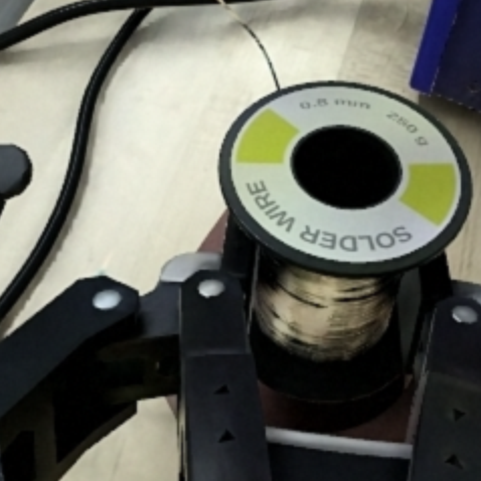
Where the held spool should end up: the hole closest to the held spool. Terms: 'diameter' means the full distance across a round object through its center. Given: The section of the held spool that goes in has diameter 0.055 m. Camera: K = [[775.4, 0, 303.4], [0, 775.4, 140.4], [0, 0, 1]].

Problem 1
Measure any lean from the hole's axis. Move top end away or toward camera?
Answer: toward
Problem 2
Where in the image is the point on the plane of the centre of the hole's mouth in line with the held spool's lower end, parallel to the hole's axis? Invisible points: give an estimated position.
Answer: (319, 311)
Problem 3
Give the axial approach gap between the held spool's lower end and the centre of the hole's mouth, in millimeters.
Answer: 4.8
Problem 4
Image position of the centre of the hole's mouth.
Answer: (317, 323)
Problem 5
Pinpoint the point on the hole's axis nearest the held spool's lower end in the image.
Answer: (318, 316)
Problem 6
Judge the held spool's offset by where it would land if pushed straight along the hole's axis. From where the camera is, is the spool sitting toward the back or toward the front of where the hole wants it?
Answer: back
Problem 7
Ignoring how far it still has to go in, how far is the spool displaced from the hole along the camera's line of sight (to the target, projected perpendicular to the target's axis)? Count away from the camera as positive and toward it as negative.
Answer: +3.5 mm
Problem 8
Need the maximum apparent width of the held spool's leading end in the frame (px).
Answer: 208
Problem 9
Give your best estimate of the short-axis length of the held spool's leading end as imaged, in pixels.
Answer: 180
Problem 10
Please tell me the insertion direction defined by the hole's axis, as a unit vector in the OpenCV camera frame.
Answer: [-0.06, 0.59, 0.80]
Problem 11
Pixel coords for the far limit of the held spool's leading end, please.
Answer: (335, 223)
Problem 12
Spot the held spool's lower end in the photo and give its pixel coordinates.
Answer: (320, 304)
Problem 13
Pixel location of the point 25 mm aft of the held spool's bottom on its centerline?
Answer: (331, 247)
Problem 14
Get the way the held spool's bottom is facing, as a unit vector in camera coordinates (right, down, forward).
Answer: [-0.09, 0.69, 0.72]
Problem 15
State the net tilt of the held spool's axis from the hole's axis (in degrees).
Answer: 8
